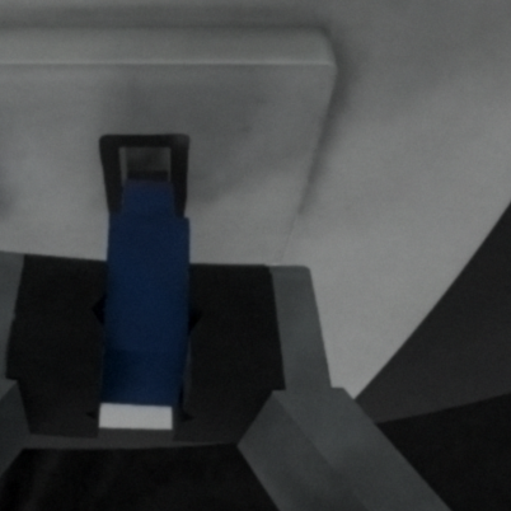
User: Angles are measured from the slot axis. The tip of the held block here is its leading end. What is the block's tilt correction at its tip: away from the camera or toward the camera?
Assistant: The tip needs 20° toward the camera.
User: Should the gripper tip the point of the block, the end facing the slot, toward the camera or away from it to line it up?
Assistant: Toward the camera
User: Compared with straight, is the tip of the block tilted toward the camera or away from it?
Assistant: The tip is tilted 20° away from the camera.
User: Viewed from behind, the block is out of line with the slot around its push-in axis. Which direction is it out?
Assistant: Clockwise
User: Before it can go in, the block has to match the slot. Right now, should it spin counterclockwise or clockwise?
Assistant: counterclockwise
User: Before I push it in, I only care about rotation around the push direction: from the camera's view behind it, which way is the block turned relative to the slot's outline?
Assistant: Clockwise
